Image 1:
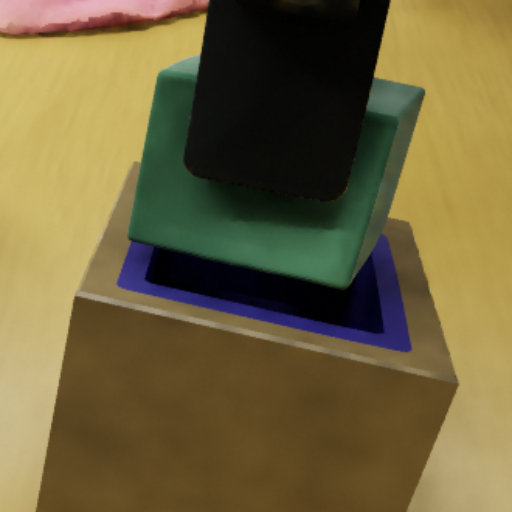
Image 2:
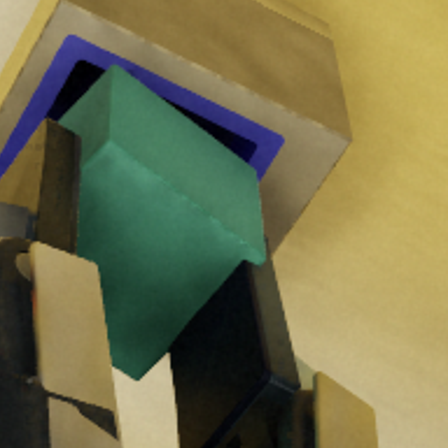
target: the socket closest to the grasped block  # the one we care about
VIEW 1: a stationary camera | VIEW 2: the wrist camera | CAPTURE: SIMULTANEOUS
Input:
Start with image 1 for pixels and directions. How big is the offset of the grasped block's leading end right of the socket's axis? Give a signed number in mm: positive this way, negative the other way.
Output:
-1.7

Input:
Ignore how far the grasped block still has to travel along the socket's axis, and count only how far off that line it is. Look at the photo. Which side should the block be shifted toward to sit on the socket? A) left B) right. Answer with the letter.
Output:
B

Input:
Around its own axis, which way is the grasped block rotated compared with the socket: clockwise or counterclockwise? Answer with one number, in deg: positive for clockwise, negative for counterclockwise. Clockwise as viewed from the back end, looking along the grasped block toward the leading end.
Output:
14

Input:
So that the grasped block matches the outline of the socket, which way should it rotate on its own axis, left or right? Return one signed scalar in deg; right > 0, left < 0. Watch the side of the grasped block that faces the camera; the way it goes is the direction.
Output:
14

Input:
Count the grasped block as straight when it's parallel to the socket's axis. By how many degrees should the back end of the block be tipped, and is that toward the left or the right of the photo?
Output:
3°, toward the right.

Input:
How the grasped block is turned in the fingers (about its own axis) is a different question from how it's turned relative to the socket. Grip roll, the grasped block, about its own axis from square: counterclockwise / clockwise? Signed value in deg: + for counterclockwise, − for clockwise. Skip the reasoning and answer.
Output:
-8

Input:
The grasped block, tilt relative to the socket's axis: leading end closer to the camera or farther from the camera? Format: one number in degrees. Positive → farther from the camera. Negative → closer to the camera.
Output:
-4

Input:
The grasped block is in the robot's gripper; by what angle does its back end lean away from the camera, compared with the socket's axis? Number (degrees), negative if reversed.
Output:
4

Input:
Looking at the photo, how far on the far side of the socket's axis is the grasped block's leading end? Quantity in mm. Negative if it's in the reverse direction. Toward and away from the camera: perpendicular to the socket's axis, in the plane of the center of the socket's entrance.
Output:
-0.6

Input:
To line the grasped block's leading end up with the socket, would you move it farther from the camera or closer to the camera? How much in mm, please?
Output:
0.6 mm farther
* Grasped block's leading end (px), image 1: (261, 239)
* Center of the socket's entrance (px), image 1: (267, 257)
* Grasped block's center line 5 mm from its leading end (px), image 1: (267, 209)
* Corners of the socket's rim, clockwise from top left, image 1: (169, 193), (368, 238), (388, 337), (143, 281)
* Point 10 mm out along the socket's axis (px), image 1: (283, 199)
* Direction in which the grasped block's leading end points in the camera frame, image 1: [-0.14, 0.90, 0.42]
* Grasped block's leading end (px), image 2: (128, 177)
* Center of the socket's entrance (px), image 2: (127, 175)
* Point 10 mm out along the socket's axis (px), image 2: (123, 208)
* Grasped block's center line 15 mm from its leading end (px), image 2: (128, 227)
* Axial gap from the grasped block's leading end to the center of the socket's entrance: 3.0 mm
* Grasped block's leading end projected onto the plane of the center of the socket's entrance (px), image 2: (129, 168)
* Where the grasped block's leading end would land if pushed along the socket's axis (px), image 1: (256, 256)
